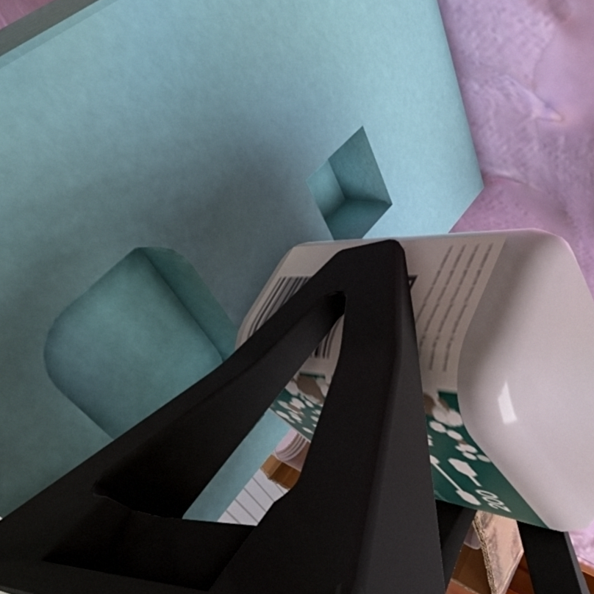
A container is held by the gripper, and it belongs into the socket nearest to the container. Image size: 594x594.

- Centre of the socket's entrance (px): [176, 376]
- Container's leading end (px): [341, 367]
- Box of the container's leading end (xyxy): [235, 243, 417, 477]
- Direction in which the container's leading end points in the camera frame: [-0.79, -0.06, 0.62]
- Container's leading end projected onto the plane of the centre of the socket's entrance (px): [256, 339]
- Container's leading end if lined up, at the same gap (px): [262, 412]
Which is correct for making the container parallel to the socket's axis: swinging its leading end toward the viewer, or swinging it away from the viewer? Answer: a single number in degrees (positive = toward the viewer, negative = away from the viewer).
+5
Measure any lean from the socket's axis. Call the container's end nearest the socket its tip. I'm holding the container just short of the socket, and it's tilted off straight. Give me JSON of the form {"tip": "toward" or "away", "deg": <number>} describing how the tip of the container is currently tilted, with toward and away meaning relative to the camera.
{"tip": "away", "deg": 5}
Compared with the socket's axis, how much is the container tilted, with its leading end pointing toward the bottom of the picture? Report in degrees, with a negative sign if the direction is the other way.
+8
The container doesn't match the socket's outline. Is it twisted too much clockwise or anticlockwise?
anticlockwise
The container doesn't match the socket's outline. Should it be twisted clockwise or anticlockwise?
clockwise
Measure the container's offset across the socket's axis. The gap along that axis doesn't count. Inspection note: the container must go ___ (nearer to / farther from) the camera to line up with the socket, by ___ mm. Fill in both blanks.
Nearer to, 20 mm
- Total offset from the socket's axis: 26 mm
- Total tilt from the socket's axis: 9 degrees
